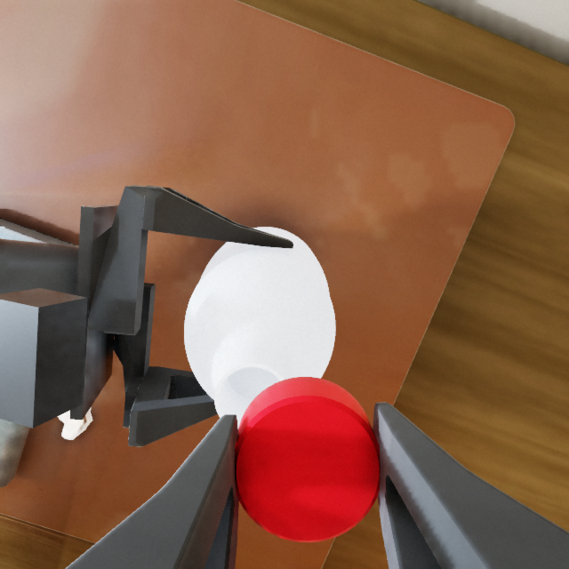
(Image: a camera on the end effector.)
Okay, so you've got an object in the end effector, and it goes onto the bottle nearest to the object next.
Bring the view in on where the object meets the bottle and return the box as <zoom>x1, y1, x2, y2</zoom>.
<zoom>150, 200, 460, 510</zoom>
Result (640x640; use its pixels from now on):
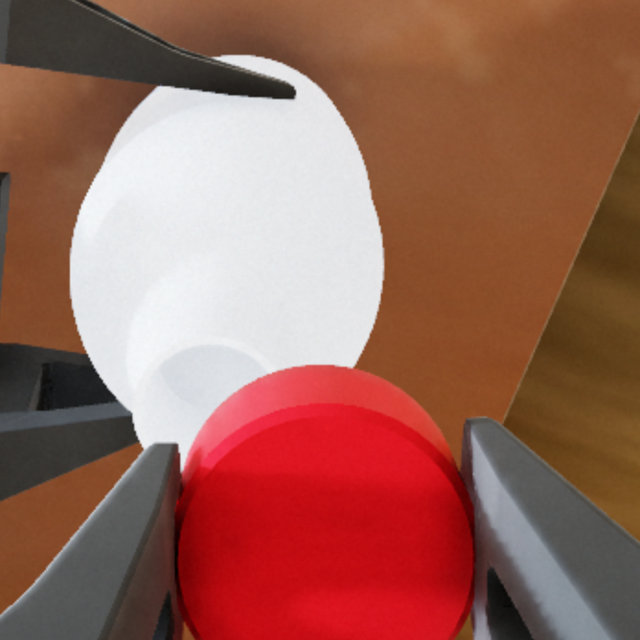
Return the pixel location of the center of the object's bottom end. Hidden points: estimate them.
[319, 500]
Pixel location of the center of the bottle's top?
[210, 411]
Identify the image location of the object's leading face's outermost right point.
[459, 502]
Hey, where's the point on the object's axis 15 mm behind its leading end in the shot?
[325, 559]
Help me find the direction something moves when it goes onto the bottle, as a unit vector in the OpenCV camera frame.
[-0.01, -0.16, 0.99]
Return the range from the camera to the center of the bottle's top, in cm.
17.4 cm
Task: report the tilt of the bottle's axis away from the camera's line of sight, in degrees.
22 degrees
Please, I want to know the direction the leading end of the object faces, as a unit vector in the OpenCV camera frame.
[0.00, -0.07, 1.00]
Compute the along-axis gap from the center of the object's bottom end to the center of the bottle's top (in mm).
49.3 mm
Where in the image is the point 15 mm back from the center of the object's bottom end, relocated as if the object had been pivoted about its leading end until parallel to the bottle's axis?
[327, 571]
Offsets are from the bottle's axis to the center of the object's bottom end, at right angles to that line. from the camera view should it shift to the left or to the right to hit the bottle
to the left
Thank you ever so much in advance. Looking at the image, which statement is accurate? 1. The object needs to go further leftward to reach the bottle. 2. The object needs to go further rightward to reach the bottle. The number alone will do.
1
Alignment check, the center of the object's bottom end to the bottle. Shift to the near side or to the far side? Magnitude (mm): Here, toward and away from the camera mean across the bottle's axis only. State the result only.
Far side, 9.3 mm
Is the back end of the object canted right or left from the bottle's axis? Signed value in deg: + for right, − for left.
-1
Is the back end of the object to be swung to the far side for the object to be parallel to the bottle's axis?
Yes
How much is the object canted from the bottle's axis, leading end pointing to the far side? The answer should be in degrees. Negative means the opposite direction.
5
